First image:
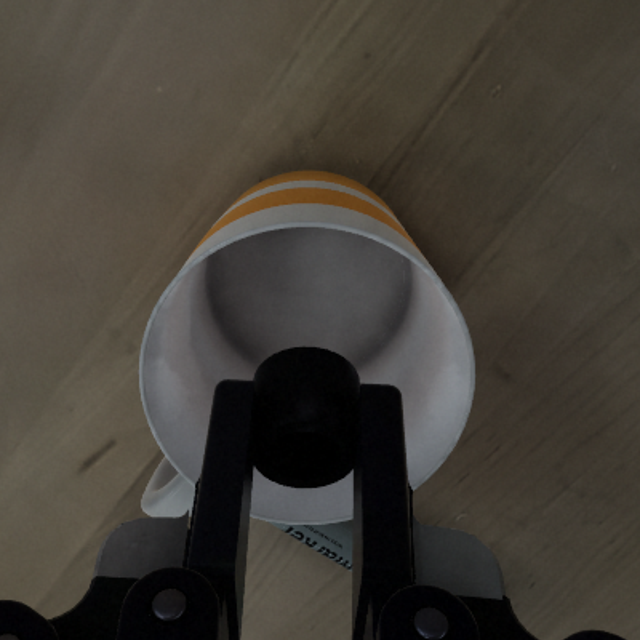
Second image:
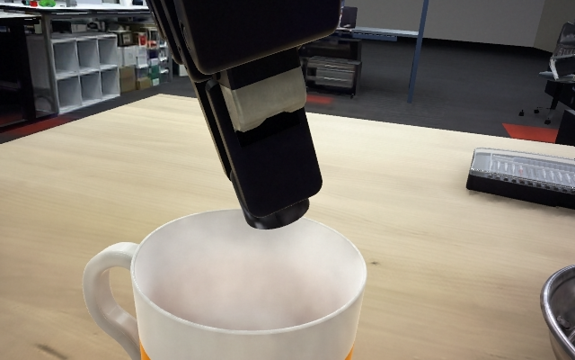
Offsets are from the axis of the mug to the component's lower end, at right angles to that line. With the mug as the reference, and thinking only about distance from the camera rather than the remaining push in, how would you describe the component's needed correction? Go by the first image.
Further from the camera
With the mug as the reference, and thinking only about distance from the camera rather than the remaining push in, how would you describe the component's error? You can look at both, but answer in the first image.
Closer to the camera than the target
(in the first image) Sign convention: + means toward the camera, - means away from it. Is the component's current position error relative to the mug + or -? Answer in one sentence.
The error is +.
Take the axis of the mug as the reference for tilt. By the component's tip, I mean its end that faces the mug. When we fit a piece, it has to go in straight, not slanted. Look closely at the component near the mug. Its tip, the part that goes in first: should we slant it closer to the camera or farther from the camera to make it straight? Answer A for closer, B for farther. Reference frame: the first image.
B
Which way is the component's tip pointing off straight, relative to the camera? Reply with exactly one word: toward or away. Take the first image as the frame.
toward
